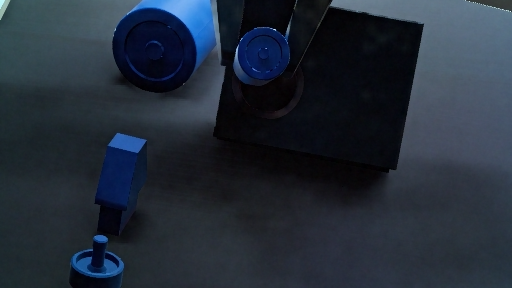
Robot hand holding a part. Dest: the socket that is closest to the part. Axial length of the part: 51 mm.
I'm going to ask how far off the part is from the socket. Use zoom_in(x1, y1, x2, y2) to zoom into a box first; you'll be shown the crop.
zoom_in(170, 0, 360, 190)
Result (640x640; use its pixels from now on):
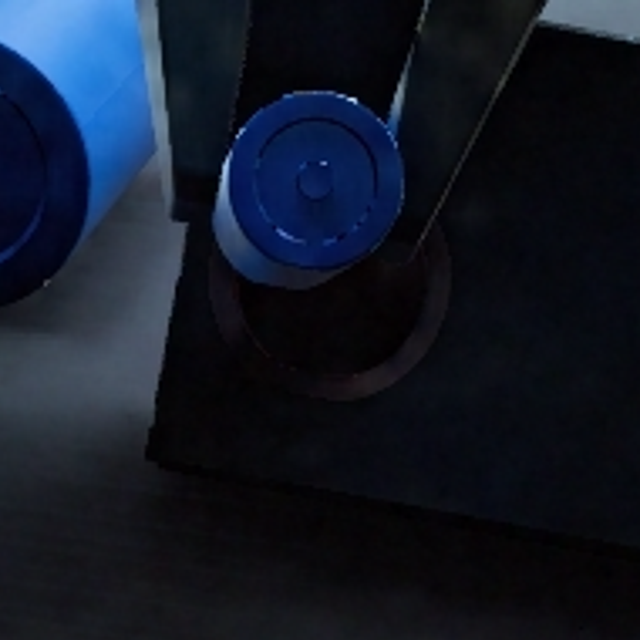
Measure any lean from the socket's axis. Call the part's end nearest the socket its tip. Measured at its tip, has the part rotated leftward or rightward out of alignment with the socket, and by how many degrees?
Leftward, 4°
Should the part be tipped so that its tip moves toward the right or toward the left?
Its tip should move toward the right.
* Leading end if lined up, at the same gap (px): [326, 275]
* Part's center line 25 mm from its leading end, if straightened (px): [280, 201]
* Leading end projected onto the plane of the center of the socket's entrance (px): [294, 217]
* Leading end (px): [288, 211]
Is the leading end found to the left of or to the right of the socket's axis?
Left
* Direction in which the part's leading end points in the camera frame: [-0.04, -0.02, 1.00]
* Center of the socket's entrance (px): [329, 278]
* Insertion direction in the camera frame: [0.03, -0.03, 1.00]
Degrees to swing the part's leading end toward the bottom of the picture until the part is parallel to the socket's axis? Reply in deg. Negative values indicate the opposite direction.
-1
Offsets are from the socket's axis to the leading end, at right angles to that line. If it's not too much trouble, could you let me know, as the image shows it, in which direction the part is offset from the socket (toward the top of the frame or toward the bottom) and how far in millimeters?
Toward the top of the frame, 6.0 mm
